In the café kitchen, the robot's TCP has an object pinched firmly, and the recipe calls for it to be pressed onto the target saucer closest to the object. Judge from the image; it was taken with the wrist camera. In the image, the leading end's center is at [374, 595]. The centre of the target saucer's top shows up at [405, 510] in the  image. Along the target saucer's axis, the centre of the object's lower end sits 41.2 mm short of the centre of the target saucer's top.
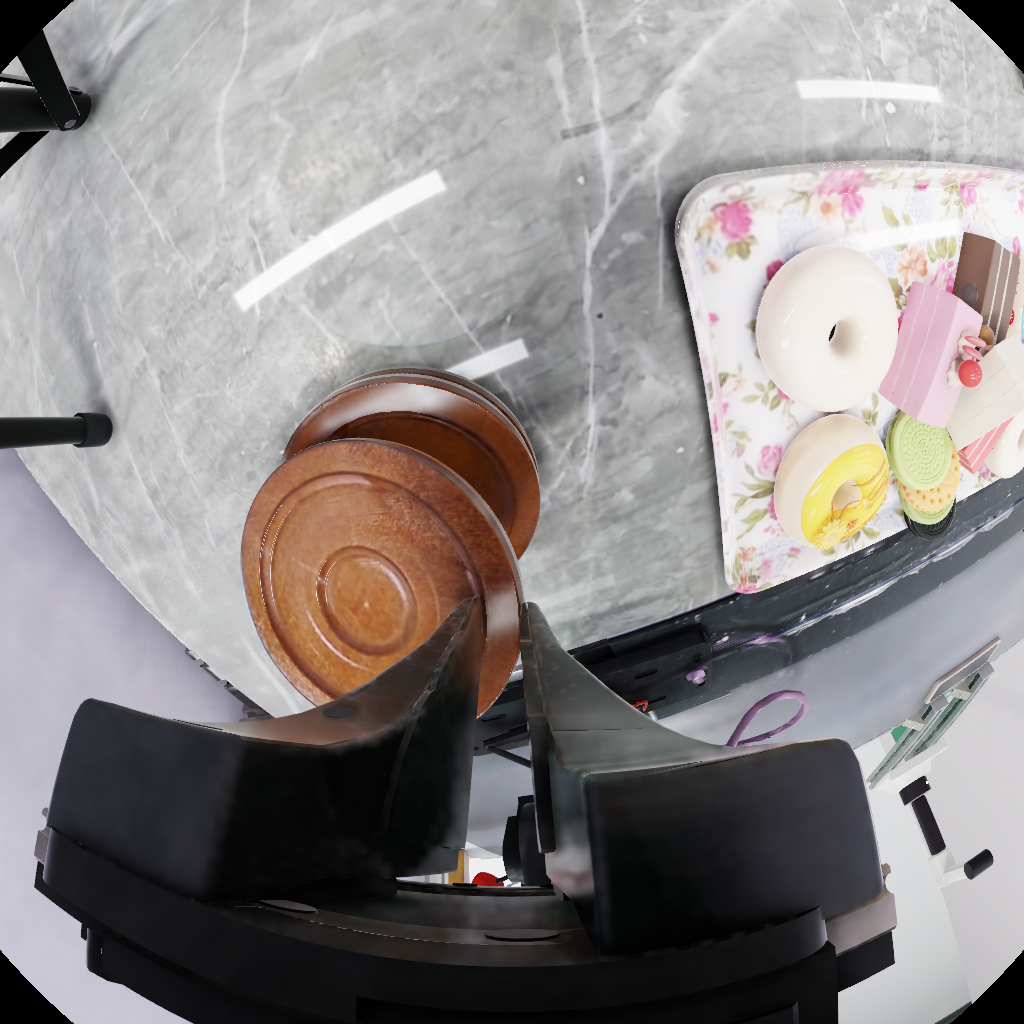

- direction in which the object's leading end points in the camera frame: [0.21, -0.19, 0.96]
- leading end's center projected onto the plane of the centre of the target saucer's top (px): [390, 525]
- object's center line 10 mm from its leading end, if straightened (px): [369, 615]

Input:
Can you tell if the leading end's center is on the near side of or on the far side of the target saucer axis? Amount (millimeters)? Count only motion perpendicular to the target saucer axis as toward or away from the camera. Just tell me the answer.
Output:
far side, 9.8 mm

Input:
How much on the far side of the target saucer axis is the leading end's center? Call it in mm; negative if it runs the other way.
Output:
9.8

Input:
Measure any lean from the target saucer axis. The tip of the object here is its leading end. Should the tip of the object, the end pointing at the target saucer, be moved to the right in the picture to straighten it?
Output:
No

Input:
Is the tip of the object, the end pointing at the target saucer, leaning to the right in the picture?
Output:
Yes

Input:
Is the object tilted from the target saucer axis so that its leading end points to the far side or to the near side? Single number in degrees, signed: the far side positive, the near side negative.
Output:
19
